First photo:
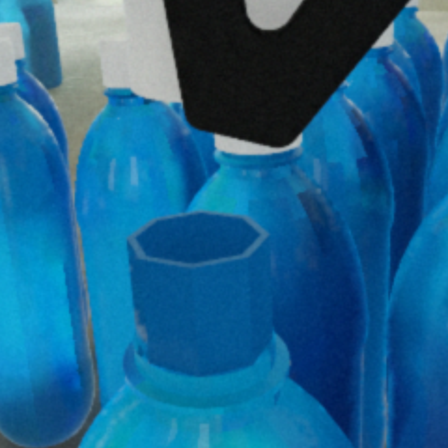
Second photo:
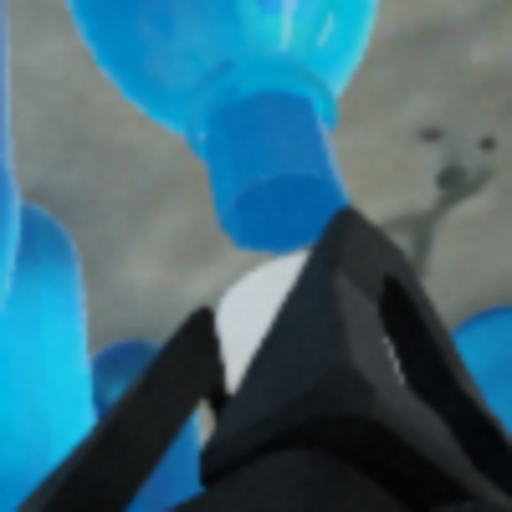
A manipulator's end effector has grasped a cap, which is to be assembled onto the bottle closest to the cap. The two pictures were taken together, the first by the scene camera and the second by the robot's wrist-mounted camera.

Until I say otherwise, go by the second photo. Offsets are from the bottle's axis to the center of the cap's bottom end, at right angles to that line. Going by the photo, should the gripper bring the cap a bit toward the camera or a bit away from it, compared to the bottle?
A bit away from the camera, 8.3 mm.
